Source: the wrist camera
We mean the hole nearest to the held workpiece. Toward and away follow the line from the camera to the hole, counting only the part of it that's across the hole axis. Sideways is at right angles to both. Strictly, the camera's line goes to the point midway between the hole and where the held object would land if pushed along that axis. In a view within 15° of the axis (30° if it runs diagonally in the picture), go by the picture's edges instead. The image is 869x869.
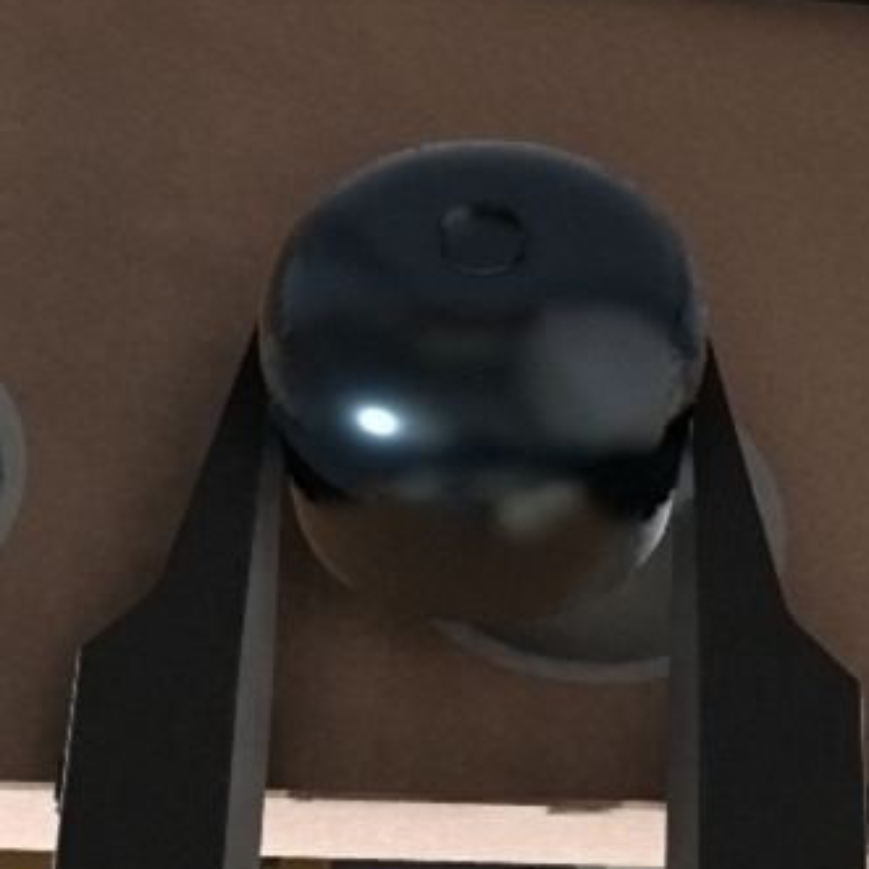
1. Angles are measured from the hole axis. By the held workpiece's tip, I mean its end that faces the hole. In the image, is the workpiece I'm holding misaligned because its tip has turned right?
Yes
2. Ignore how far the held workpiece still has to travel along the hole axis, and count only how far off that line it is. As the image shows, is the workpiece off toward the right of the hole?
No
